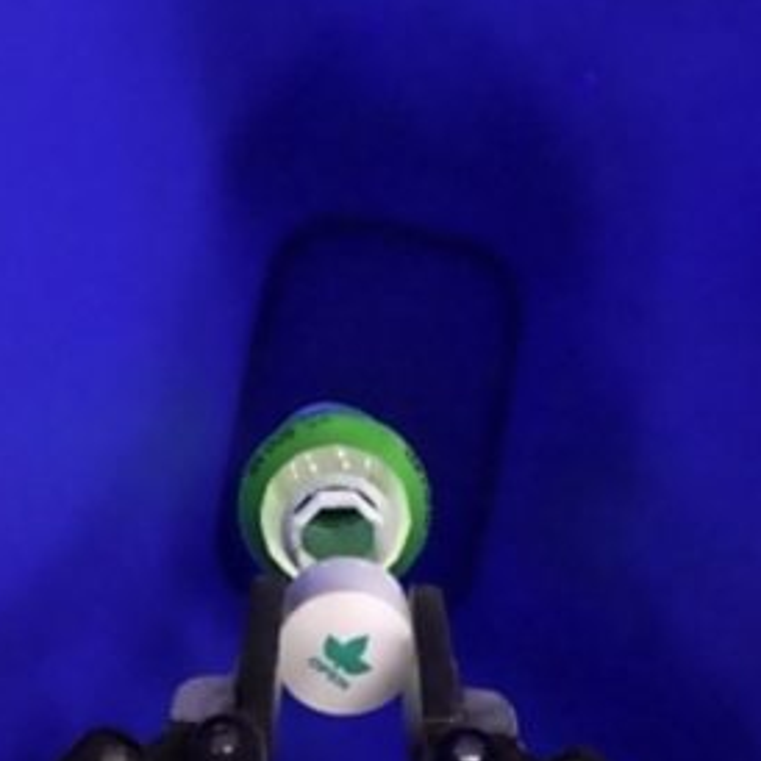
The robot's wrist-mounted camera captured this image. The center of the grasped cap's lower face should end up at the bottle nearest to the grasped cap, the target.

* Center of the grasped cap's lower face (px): (344, 615)
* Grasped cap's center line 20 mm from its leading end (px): (345, 655)
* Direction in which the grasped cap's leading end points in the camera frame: [-0.07, -0.15, 0.99]
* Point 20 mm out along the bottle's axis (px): (341, 567)
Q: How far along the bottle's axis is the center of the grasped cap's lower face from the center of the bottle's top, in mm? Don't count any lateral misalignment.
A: Unclear from nearly end-on: roughly 10 to 27 mm. A look from the side would settle it.
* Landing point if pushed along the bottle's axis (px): (342, 597)
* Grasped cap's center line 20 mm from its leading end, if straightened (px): (347, 647)
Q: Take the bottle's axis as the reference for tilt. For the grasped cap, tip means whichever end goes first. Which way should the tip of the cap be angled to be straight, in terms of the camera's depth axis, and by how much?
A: Away from the camera, 5°
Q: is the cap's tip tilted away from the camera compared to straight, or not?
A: no
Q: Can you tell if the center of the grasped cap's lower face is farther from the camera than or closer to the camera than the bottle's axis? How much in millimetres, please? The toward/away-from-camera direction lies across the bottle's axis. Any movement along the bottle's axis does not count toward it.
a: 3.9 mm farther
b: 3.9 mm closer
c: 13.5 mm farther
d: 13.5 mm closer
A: c
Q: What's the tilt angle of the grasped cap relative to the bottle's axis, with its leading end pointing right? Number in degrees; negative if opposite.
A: 2
